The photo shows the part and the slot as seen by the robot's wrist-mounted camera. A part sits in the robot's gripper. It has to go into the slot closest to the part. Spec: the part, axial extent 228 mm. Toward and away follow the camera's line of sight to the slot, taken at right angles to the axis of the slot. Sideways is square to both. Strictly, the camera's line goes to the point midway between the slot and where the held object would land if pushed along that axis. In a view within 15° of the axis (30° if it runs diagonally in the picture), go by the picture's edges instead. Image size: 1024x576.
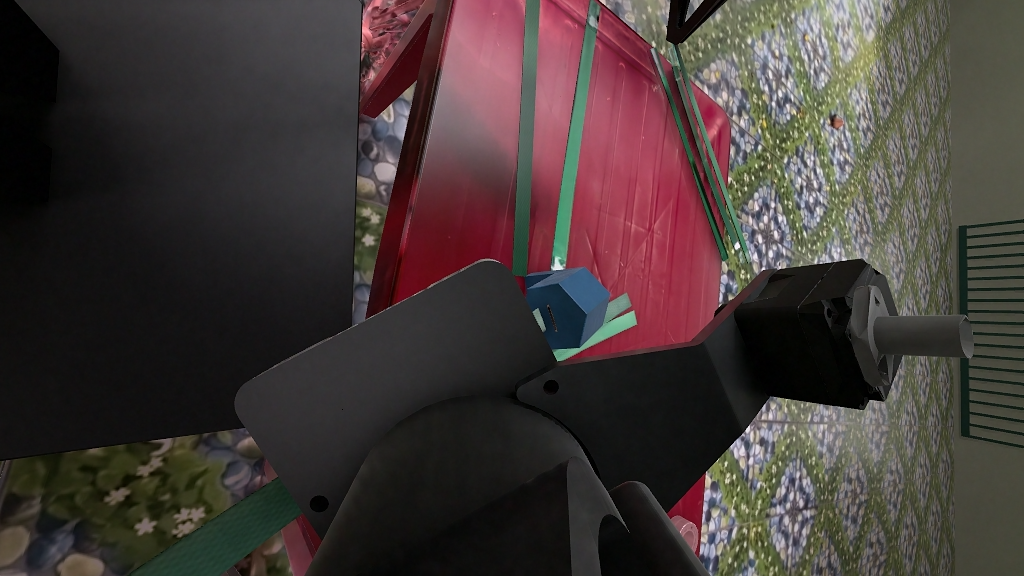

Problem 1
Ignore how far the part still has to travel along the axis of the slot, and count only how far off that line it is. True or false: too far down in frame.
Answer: False
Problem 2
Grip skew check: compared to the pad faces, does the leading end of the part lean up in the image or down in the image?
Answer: down
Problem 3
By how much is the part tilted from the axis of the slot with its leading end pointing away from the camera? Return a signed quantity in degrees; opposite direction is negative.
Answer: 0
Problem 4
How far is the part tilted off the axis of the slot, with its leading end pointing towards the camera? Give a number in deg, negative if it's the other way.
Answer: 0
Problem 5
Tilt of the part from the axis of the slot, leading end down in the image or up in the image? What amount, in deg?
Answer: down, 1 degree
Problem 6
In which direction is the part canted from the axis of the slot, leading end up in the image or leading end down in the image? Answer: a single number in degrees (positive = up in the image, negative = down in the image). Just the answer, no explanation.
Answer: -1
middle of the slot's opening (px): x=552, y=318
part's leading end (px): x=542, y=318
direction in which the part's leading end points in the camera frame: [0.59, -0.30, 0.75]
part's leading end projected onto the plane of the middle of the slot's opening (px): x=550, y=313
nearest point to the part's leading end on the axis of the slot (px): x=544, y=324
